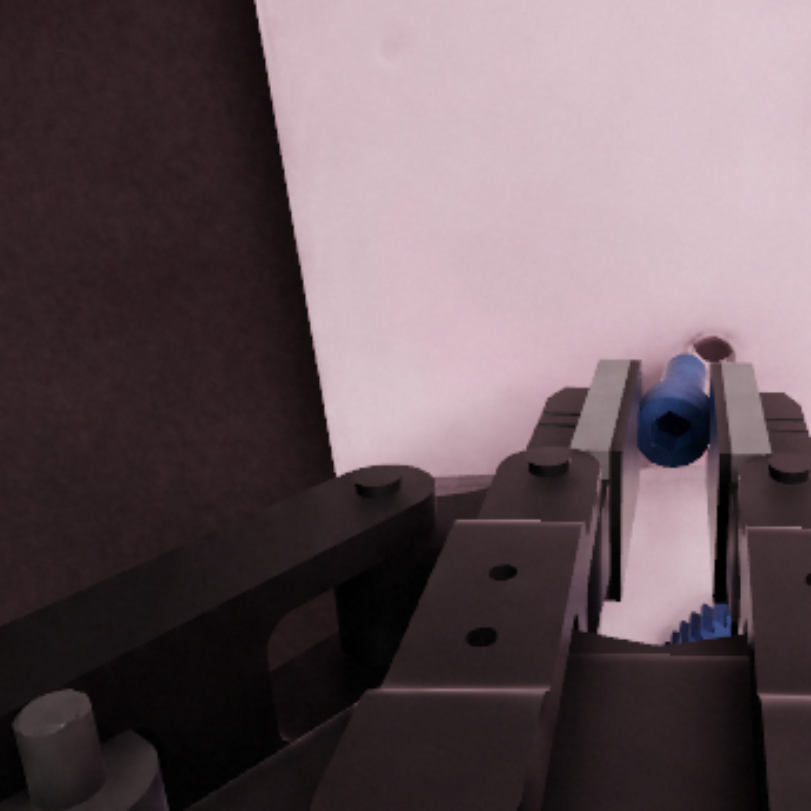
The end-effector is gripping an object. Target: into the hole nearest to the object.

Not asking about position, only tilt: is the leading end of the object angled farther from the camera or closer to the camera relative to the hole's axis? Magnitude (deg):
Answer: closer, 4 degrees
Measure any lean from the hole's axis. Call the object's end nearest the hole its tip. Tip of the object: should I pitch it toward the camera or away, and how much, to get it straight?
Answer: Away, 4°
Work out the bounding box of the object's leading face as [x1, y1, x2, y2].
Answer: [664, 352, 707, 392]
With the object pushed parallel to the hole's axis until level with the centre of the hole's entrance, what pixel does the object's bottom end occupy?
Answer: (687, 365)
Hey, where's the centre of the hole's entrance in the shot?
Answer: (712, 359)
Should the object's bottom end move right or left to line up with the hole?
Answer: right
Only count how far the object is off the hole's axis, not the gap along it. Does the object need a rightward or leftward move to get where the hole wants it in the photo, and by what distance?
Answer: Rightward, 4.4 mm
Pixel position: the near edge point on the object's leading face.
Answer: (688, 352)
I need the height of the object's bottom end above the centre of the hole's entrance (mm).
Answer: 4.5 mm
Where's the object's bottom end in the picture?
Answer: (685, 372)
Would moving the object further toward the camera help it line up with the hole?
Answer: Yes
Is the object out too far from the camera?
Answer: Yes
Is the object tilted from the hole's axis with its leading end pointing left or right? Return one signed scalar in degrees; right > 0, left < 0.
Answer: +1
